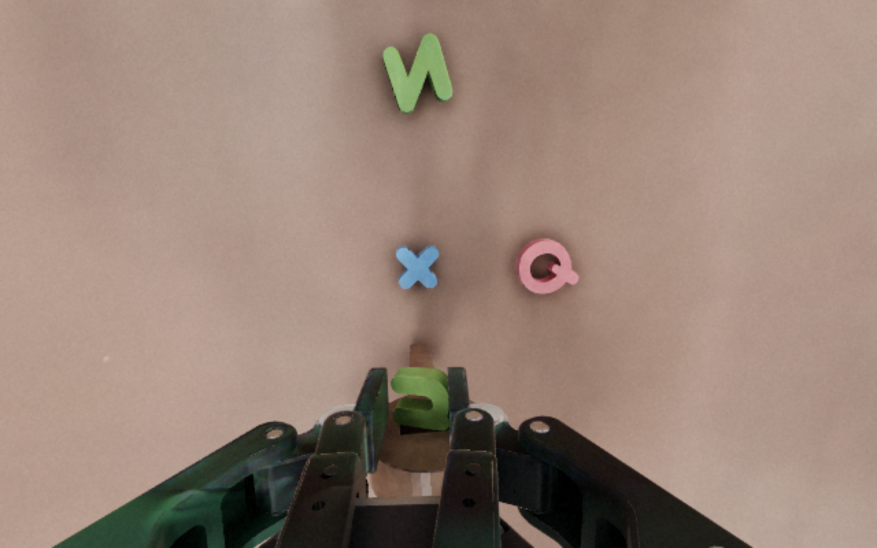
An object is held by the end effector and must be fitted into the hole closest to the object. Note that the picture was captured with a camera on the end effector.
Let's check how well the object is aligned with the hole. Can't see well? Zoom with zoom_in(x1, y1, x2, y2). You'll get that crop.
zoom_in(340, 340, 480, 480)
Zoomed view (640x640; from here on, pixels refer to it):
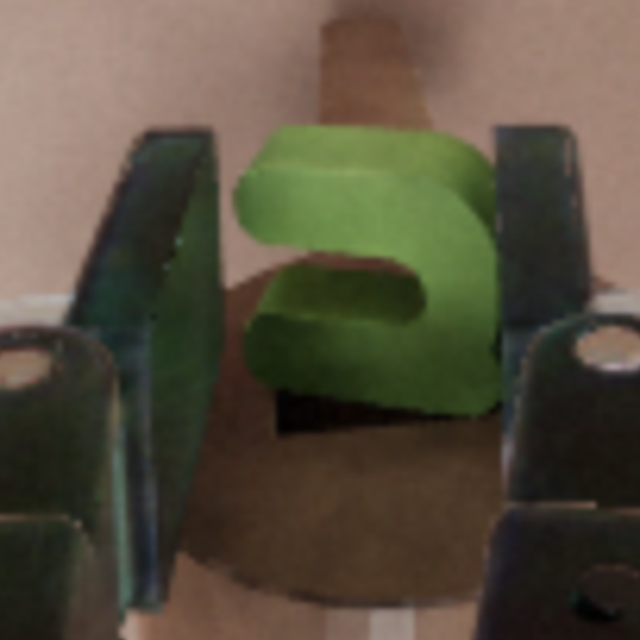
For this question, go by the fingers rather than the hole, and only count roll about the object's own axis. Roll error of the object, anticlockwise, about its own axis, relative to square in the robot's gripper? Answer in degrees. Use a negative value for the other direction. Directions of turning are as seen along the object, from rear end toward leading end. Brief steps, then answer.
Across its leading end, its midline runs from (280, 373) to (506, 391)
Square in the fingers, that would run from (274, 390) to (508, 374)
So it's rolled about 14° clockwise
Answer: -14
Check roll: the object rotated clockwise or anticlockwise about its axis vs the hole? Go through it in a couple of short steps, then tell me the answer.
Across its leading end, its midline runs from (280, 373) to (506, 391)
Matched to the hole, that would run from (274, 396) to (507, 368)
So it's rolled about 19° clockwise
Answer: clockwise
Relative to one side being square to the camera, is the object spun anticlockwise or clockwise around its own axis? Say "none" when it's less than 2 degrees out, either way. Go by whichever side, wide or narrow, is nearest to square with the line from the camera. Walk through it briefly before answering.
Across its leading end, its midline runs from (280, 373) to (506, 391)
Square to the camera, that would run from (274, 395) to (507, 369)
So it's rolled about 18° clockwise
Answer: clockwise
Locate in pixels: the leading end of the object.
(391, 382)
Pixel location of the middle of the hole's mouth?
(408, 392)
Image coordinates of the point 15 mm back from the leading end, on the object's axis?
(378, 233)
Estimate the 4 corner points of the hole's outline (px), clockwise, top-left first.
(271, 374), (536, 349), (552, 410), (271, 437)
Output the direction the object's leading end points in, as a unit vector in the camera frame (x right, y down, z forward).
[0.07, 0.97, 0.23]
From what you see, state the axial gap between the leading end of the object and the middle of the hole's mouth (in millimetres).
2.4
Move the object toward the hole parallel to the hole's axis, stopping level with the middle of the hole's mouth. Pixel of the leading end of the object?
(392, 404)
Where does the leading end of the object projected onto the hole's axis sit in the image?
(407, 369)
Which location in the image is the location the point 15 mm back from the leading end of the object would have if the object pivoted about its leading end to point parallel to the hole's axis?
(384, 235)
